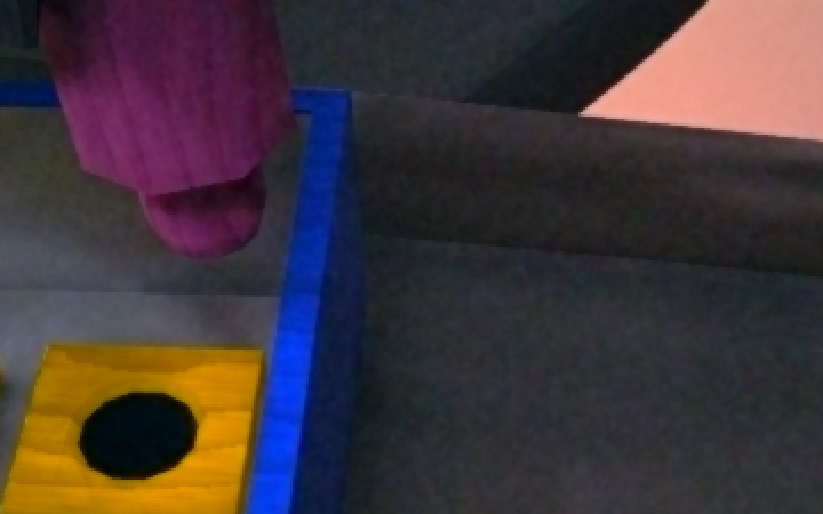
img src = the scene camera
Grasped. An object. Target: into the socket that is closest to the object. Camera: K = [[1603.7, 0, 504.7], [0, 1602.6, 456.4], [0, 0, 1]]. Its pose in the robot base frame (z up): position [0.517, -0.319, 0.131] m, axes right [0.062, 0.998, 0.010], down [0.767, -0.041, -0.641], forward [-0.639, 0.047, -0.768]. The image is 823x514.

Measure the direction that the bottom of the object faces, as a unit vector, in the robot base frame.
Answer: [0.03, 0.07, -1.00]

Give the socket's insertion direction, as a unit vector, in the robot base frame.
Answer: [0.00, 0.00, -1.00]

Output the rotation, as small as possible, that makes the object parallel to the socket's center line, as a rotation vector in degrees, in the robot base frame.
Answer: [-4, 2, 0]

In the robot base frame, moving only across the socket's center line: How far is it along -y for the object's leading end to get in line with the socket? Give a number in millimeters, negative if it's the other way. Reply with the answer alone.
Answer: +10.5

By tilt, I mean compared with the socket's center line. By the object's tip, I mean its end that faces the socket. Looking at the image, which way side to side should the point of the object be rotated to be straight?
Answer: Left

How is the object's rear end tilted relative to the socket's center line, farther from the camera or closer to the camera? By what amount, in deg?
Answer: 3° farther

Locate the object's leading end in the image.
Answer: [213, 230]

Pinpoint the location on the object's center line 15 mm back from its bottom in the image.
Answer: [175, 83]

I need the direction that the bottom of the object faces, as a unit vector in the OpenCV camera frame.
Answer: [0.06, 0.66, 0.75]

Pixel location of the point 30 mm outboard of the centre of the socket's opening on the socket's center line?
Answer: [75, 188]

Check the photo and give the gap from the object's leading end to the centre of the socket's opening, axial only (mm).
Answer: 24.4

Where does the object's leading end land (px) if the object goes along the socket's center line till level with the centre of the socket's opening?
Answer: [246, 418]
